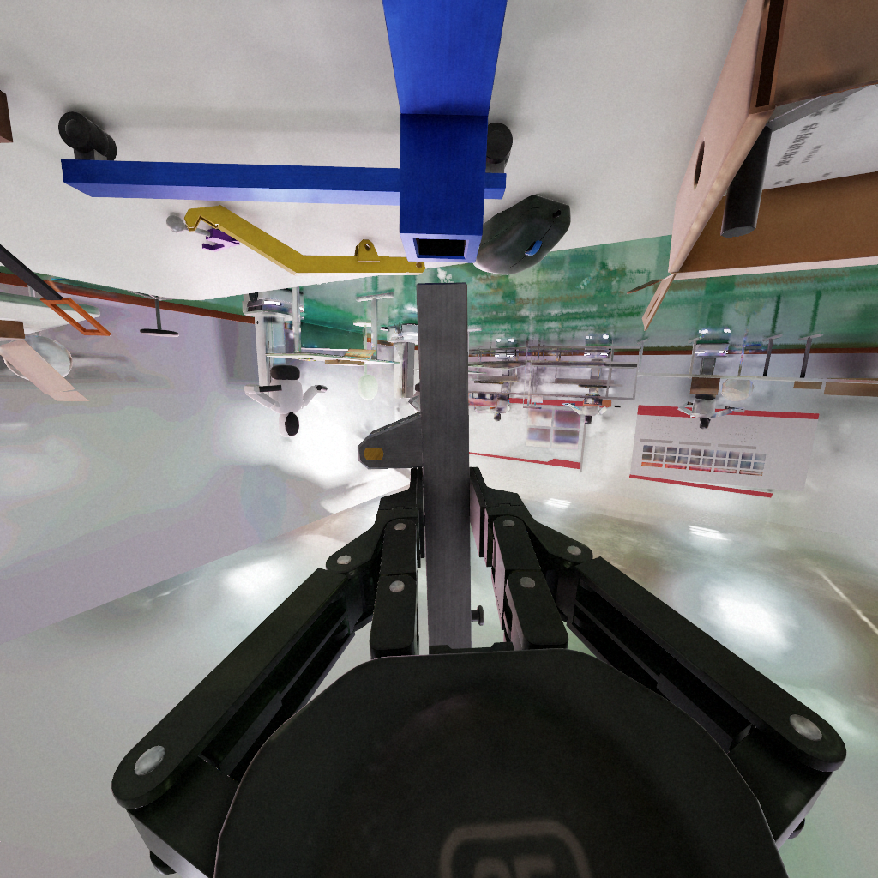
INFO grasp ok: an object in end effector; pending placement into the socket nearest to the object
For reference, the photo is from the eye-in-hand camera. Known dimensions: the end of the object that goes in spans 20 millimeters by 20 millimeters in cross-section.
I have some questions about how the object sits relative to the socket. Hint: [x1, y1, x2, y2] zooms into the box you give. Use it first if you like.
[240, 180, 550, 490]
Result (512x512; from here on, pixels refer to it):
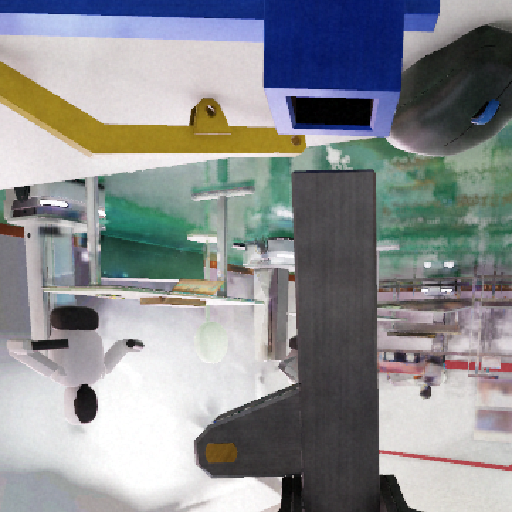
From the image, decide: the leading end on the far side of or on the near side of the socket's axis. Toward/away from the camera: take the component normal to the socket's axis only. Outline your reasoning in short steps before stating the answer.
Leading end at (331, 179), socket at (332, 114)
Gap along the axis ≈ 17.6 mm
Pushed straight in, it lands at (334, 104)
Its miss has a component of 10.3 px to the near side
Scale that way ≈ 1.5 px/mm
Offset = 10.3 / 1.5 = 6.9 mm
Final answer: near side
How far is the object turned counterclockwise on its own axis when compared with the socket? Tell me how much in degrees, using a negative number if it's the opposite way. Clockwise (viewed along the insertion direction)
-3
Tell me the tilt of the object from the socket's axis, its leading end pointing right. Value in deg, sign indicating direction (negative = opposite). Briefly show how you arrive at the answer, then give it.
Leading end at (331, 179)
50 mm back along its center line: (336, 378)
If it were straight, that would be at (325, 378)
The difference has a component of 10.9 px right
At about 3.76 px/mm, that's 10.9 / 3.76 = 2.9 mm
Its tail end leans asin(2.9 / 50) = 3° that way, so its leading end points left
Final answer: -3
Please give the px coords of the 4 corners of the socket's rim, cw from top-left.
(287, 97), (376, 99), (371, 130), (294, 128)
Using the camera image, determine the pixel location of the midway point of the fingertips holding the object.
(338, 505)
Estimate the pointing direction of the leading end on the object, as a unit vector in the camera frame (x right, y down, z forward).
[-0.03, -0.98, -0.17]
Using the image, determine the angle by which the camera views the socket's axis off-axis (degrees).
71
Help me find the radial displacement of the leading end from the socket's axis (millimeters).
6.9
